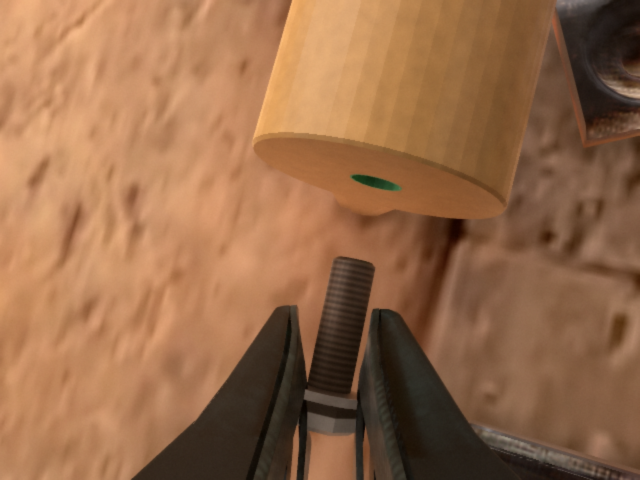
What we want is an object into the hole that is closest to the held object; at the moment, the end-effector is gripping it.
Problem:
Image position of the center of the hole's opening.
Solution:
[375, 182]

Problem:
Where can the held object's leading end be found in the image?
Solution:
[354, 259]

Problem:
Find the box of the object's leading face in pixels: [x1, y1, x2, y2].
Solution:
[333, 255, 376, 264]

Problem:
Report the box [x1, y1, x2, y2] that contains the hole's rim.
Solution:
[352, 175, 399, 190]

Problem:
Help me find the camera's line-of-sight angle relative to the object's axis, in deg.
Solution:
86°

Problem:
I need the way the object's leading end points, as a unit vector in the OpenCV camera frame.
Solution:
[0.20, -0.97, 0.10]

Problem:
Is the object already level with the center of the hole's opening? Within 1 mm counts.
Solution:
no

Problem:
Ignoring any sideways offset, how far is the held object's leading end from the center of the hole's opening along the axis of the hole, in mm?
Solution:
13.1 mm

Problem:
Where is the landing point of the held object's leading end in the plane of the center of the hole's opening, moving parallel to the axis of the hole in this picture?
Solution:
[375, 180]

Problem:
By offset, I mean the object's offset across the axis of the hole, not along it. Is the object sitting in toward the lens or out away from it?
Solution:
in

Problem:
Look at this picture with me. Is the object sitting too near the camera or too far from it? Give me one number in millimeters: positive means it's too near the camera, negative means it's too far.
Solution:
+1.9 mm

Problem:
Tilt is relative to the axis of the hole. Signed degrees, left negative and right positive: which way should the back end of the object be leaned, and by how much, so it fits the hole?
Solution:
-3°

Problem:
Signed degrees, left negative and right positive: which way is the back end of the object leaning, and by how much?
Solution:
+3°

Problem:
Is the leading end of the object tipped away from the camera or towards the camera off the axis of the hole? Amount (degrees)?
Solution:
0°
